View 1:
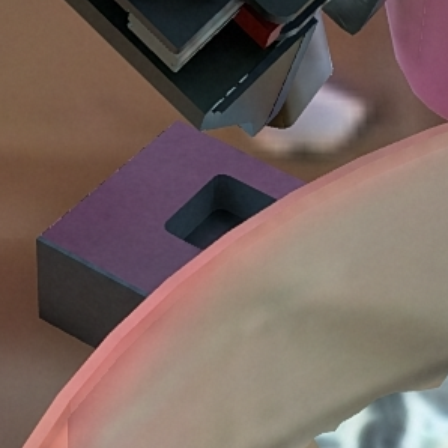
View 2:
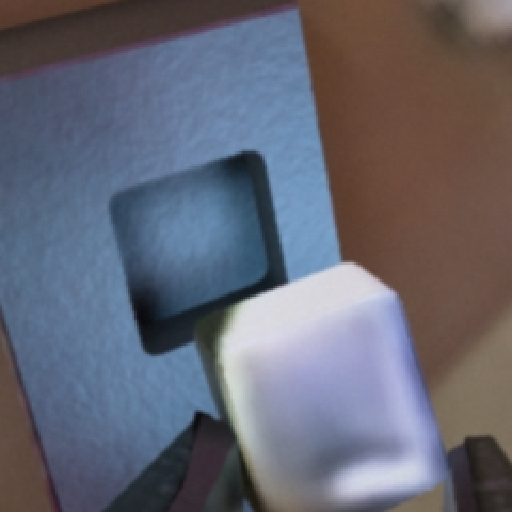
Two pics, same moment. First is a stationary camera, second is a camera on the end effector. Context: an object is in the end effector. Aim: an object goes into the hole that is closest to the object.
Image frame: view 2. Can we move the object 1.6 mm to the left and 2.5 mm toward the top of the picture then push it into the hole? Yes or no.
No. Swing the object's back end 6° to the right and 12° toward the bottom of the picture, pivoting on its leading end. Turn it 3° clockwise, as seen from its back end. Then make that move, and slide it straight in.
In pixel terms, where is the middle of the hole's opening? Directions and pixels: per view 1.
x=239, y=224
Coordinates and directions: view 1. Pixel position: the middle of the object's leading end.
x=262, y=88
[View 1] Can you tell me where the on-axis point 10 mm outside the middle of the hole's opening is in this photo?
x=241, y=184
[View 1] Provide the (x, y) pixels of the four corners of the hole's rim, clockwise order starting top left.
x=157, y=227, x=220, y=171, x=319, y=220, x=258, y=279
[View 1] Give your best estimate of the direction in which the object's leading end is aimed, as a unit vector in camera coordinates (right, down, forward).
[0.16, 0.77, 0.62]
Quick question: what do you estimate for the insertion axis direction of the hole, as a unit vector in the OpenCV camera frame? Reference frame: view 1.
[-0.06, 0.73, 0.68]
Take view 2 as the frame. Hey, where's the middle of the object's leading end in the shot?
x=304, y=385
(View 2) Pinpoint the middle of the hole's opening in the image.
x=202, y=254
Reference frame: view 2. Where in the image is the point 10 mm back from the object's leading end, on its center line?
x=327, y=409
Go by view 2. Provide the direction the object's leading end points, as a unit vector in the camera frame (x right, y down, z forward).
[-0.26, -0.20, 0.94]
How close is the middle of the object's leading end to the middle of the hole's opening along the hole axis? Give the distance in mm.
33.4 mm
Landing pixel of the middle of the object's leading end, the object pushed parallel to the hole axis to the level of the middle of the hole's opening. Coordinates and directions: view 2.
x=215, y=271
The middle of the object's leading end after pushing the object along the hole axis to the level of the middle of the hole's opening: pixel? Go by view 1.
x=254, y=226
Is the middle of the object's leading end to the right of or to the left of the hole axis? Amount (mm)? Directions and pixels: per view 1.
right, 2.9 mm
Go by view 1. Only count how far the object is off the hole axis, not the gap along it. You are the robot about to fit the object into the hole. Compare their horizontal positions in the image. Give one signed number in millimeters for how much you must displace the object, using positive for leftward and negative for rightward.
+2.9 mm
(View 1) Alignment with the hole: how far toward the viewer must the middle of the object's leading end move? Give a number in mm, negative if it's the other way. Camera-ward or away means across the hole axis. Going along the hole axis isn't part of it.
-0.5
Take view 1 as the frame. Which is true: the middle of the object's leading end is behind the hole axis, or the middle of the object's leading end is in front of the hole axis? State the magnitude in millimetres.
in front, 0.5 mm
